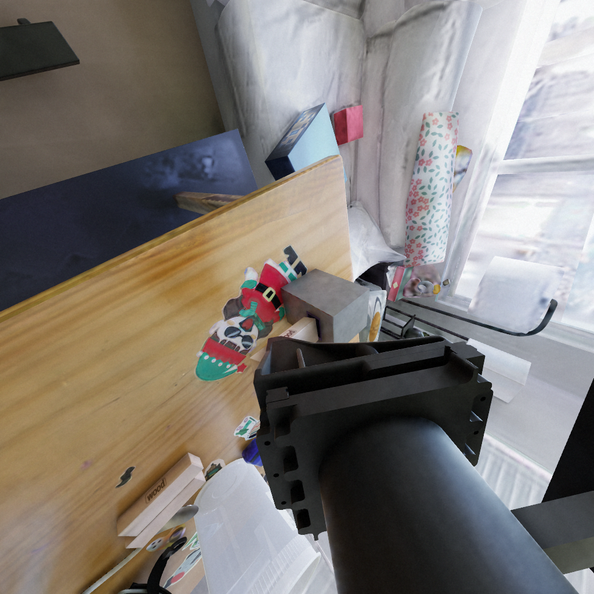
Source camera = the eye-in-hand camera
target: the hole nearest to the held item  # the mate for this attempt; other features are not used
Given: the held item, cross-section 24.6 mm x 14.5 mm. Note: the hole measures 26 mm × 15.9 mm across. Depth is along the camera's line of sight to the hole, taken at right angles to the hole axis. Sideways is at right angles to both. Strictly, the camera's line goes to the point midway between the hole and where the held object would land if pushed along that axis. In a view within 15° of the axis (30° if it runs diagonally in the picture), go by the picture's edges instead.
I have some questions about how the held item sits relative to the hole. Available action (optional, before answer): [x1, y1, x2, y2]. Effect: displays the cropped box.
[270, 270, 370, 370]
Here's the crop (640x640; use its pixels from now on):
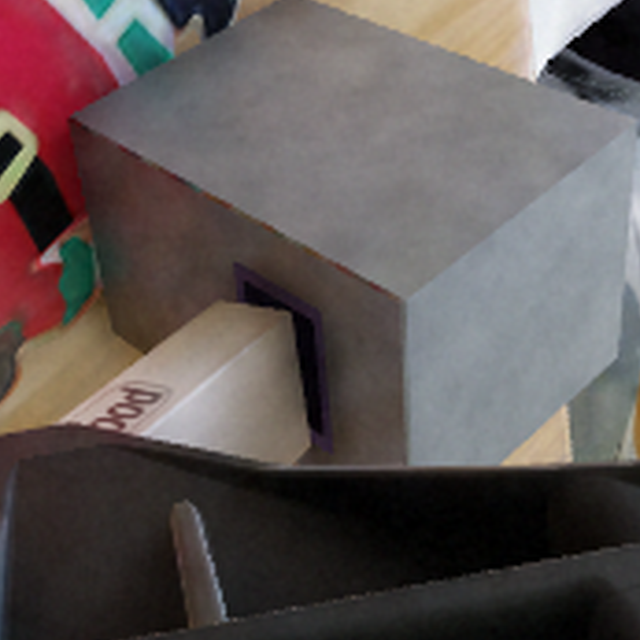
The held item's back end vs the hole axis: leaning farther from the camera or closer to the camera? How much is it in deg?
Closer, 18°
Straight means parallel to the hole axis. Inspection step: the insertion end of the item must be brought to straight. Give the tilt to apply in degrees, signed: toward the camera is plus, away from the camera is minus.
18°
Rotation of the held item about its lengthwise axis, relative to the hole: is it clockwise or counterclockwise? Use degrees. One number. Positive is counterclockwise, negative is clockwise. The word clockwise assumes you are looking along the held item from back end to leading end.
12
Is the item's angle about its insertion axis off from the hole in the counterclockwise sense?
Yes.
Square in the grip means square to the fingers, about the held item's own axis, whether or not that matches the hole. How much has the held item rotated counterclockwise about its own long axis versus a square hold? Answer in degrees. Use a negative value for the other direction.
1
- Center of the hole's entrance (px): (283, 359)
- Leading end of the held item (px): (265, 372)
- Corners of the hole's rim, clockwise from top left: (242, 278), (313, 321), (324, 437), (257, 392)
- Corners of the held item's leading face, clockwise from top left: (217, 298), (293, 309), (313, 447), (239, 430)
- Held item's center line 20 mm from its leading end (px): (194, 434)
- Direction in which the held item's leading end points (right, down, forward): [0.58, -0.35, 0.73]
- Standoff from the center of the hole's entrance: 5.3 mm
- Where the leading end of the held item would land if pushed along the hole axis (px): (288, 355)
